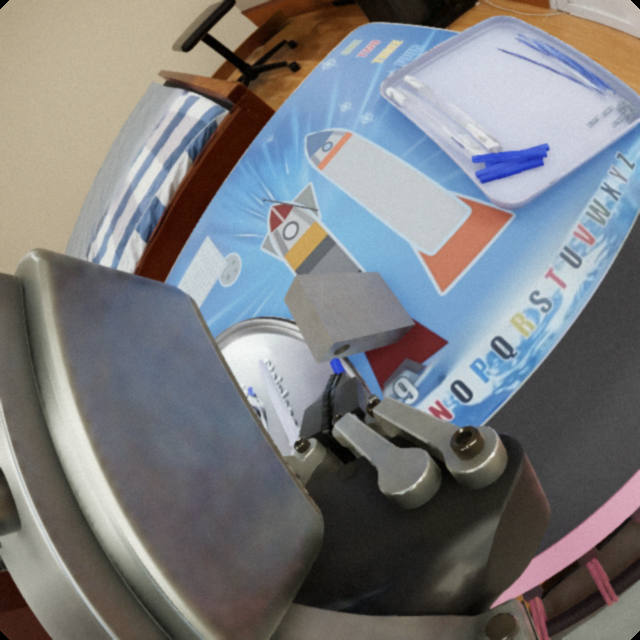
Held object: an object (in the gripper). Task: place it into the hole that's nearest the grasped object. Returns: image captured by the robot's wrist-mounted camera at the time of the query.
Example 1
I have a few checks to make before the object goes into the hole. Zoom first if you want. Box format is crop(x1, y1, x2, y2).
crop(290, 310, 390, 410)
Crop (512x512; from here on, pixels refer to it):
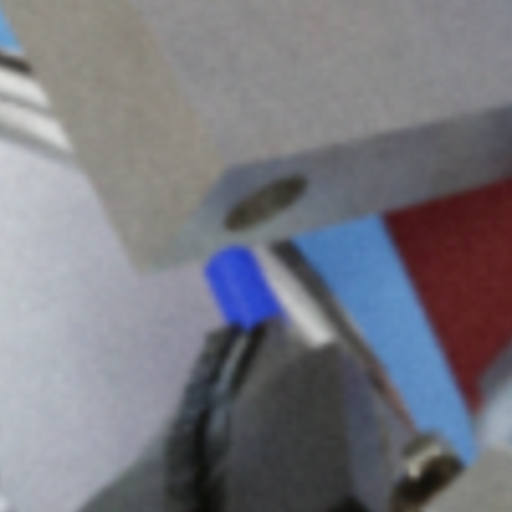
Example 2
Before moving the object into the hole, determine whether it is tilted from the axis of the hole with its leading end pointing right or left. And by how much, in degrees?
right, 2°
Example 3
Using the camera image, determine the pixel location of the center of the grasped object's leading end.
[224, 255]
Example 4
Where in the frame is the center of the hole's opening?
[265, 203]
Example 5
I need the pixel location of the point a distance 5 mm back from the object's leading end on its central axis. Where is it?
[243, 293]
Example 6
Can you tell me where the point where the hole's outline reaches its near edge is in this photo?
[258, 189]
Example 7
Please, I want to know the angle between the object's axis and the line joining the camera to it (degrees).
66°
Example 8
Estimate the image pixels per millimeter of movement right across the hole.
9.1
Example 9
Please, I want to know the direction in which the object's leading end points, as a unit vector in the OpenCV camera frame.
[-0.38, -0.75, 0.53]
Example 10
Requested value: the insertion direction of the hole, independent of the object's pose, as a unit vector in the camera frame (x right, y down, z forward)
[-0.44, -0.78, 0.44]
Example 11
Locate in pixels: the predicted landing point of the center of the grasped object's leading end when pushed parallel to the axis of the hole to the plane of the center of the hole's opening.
[208, 227]
